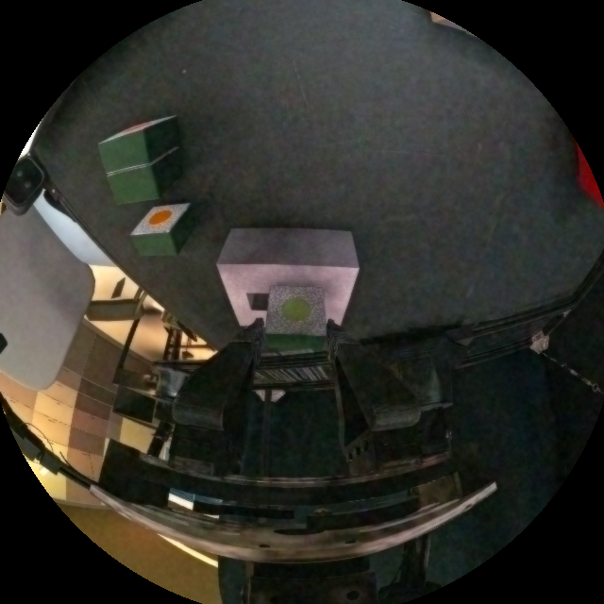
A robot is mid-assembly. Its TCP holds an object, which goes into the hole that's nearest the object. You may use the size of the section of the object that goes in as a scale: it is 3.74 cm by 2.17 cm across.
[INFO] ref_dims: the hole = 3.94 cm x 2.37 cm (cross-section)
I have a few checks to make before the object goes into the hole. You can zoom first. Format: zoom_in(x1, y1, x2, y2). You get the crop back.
zoom_in(200, 200, 390, 390)
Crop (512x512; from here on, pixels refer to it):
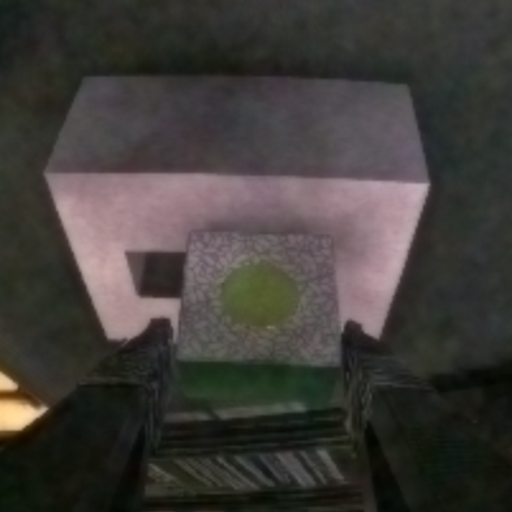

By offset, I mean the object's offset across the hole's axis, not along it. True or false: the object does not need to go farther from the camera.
False

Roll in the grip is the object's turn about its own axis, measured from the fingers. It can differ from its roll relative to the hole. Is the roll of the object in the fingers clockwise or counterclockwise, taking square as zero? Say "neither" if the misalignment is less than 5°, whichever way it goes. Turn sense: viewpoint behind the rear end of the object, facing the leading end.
neither

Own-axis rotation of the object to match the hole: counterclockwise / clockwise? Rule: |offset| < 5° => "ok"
ok

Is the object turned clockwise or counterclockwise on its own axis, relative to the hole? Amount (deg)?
1° clockwise

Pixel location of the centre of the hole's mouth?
[197, 277]

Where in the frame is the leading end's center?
[259, 255]

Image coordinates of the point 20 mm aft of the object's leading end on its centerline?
[258, 319]

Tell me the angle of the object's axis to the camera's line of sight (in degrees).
52

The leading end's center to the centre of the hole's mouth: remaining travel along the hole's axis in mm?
1.4 mm

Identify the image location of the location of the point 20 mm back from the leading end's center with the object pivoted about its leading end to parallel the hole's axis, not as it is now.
[256, 319]

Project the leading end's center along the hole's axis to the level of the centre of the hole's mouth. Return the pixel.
[259, 251]
